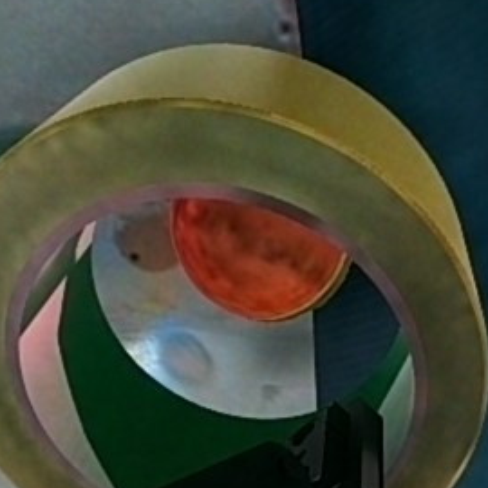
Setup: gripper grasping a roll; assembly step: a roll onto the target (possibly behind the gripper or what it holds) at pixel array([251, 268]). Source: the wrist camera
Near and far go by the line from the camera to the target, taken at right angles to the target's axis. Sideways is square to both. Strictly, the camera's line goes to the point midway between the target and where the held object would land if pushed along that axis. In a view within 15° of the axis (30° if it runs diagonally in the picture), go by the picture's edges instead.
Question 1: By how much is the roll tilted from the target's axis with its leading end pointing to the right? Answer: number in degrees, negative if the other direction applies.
0
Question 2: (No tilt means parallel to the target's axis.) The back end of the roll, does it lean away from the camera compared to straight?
No
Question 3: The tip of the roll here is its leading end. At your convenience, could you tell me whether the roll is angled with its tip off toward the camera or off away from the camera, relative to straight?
Away
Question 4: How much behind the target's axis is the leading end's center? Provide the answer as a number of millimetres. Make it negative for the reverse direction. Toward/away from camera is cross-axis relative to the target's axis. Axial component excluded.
2
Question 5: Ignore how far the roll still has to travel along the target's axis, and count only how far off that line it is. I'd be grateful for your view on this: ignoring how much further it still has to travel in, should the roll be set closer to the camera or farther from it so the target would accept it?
closer
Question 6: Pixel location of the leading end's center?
(252, 289)
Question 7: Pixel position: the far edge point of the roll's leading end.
(202, 452)
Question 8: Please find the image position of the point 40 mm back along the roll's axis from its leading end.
(228, 373)
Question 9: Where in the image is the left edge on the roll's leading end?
(24, 207)
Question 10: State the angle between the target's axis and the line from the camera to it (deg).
29°
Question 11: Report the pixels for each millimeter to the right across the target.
4.3
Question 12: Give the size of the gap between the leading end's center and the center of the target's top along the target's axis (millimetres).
6 mm
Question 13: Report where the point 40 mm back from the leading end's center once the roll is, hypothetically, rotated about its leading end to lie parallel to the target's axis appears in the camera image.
(223, 385)
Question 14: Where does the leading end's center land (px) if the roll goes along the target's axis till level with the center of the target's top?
(256, 276)
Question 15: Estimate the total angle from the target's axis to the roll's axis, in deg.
5°
